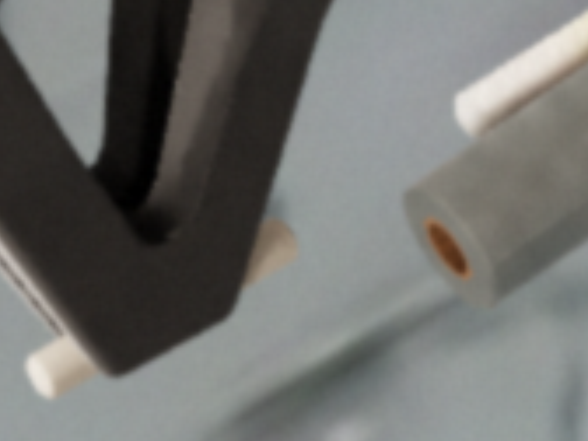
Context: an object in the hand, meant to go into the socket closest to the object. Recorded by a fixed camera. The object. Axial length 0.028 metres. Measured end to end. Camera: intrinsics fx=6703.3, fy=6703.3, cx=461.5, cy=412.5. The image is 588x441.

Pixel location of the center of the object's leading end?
(286, 236)

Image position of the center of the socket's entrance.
(447, 249)

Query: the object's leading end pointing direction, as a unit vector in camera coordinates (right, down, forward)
[0.80, -0.47, 0.37]

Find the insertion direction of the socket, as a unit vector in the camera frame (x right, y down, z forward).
[0.78, -0.55, 0.30]

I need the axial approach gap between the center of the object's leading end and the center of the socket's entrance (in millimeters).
12.6 mm

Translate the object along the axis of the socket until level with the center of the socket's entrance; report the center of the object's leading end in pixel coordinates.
(393, 163)

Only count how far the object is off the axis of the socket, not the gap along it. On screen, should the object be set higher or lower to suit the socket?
lower

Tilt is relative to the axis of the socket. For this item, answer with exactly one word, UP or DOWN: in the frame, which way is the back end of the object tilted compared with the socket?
UP

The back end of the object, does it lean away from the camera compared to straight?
No

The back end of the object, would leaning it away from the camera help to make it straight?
Yes
